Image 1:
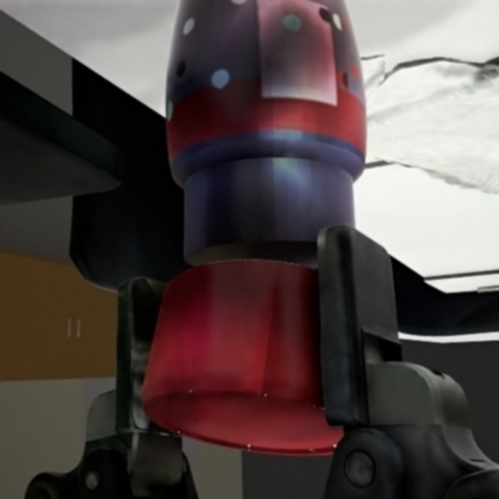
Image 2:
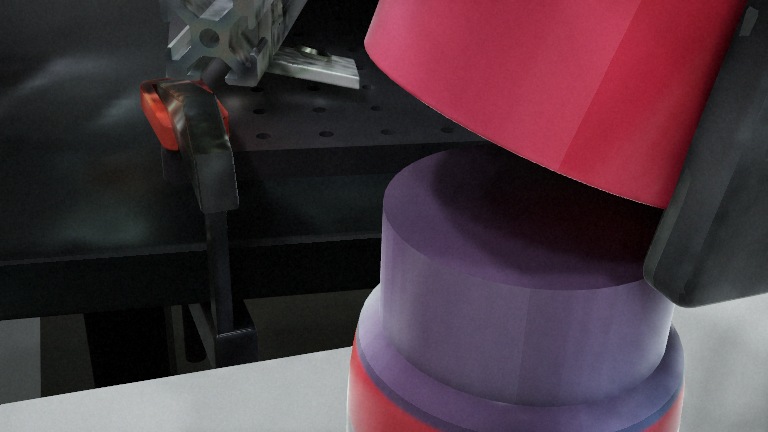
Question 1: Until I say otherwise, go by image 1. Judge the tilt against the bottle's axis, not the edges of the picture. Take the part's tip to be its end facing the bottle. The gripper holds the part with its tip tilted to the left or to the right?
The tip is tilted to the right.
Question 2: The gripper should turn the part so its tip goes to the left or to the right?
So the tip goes to the left.
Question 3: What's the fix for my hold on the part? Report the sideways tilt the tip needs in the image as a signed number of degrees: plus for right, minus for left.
-8°
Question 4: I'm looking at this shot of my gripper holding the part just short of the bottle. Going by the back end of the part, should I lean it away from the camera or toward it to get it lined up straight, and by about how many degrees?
Away from the camera, 19°
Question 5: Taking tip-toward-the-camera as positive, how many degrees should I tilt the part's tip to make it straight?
19 degrees
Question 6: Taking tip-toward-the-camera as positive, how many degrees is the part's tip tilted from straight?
-19 degrees
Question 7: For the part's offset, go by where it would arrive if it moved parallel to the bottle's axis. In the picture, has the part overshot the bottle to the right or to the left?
It has overshot to the left.
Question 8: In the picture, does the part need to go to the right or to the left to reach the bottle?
It needs to go to the right.
